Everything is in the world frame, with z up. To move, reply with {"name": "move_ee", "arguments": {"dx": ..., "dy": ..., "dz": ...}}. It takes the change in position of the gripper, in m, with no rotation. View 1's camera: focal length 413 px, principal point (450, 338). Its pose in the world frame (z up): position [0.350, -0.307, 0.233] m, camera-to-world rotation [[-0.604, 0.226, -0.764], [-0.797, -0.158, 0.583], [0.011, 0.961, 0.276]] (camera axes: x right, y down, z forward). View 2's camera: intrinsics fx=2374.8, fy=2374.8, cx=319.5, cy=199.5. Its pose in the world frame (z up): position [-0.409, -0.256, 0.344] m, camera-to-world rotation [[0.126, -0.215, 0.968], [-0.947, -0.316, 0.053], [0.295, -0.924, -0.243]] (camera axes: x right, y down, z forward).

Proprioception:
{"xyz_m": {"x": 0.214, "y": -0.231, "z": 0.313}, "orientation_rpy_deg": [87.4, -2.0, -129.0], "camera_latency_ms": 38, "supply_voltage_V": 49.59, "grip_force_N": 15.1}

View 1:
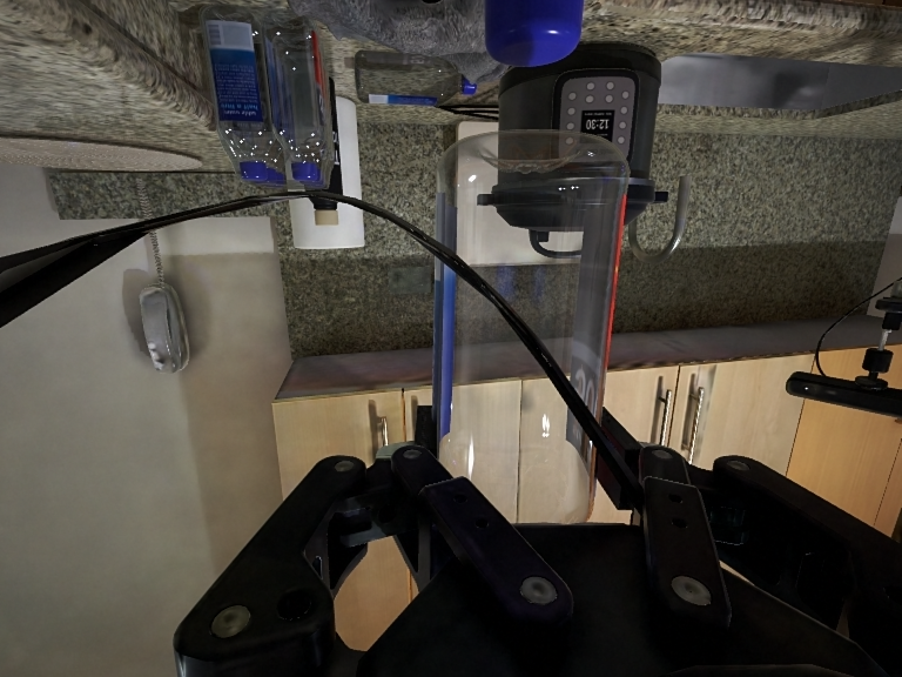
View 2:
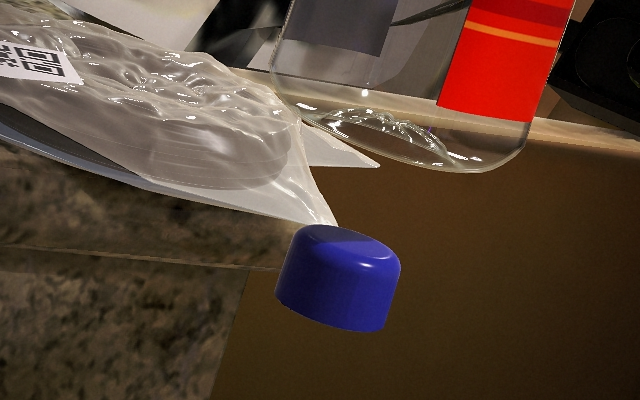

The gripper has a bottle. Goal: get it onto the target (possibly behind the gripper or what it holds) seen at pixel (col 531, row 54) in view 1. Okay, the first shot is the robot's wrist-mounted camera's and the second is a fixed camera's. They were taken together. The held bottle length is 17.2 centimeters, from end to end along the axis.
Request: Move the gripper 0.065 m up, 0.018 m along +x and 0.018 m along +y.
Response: {"name": "move_ee", "arguments": {"dx": 0.018, "dy": 0.018, "dz": 0.065}}

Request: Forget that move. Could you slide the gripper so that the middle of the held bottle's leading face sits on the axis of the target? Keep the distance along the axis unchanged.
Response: {"name": "move_ee", "arguments": {"dx": -0.001, "dy": 0.000, "dz": 0.000}}

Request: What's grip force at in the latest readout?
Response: 15.1 N
